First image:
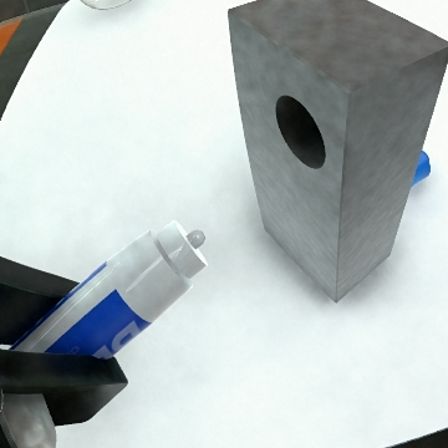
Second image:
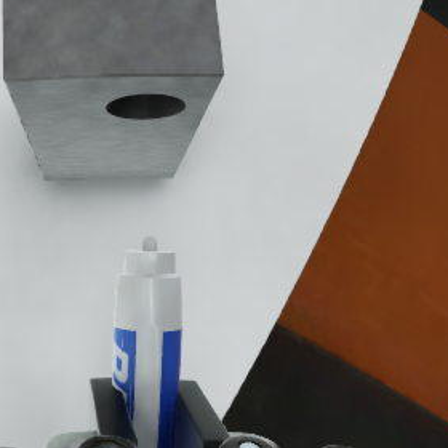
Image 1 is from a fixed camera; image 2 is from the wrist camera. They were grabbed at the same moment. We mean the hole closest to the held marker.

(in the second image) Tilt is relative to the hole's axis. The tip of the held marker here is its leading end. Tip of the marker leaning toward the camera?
Yes

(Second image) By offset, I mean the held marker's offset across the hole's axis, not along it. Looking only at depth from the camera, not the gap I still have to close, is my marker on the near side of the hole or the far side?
It's on the far side.

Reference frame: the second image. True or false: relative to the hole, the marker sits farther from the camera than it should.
True

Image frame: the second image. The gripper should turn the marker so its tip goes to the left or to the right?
So the tip goes to the left.
